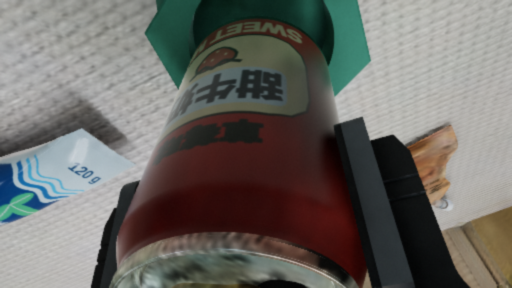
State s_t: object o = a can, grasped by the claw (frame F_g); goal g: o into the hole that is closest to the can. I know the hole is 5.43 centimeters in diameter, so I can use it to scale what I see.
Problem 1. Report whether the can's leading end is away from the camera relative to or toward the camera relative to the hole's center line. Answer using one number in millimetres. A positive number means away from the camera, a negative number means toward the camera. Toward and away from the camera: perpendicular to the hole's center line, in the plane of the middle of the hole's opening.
11.2
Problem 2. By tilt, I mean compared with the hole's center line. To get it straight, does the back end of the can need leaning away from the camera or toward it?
Toward the camera
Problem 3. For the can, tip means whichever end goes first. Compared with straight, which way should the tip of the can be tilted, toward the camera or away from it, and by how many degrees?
Away from the camera, 3°
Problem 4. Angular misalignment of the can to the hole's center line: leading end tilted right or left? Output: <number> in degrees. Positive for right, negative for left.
5
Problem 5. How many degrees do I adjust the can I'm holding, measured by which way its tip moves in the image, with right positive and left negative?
-5°
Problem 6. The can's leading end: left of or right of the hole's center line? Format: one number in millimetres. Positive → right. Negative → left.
-2.5
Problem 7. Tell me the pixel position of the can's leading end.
[258, 84]
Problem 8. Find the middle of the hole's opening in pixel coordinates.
[261, 48]
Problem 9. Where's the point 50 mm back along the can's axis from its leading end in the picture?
[249, 179]
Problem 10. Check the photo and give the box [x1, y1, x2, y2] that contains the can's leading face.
[190, 14, 328, 137]
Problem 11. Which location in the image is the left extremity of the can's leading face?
[191, 88]
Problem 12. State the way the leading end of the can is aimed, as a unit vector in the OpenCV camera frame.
[0.06, -0.64, 0.76]
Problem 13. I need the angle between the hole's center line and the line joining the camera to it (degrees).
21°
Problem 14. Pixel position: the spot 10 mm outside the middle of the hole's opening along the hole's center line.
[263, 58]
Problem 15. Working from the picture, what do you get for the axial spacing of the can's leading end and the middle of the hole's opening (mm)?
7.0 mm
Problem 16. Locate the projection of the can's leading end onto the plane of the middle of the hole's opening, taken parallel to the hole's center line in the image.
[258, 76]
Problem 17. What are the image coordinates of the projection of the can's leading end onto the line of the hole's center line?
[262, 55]
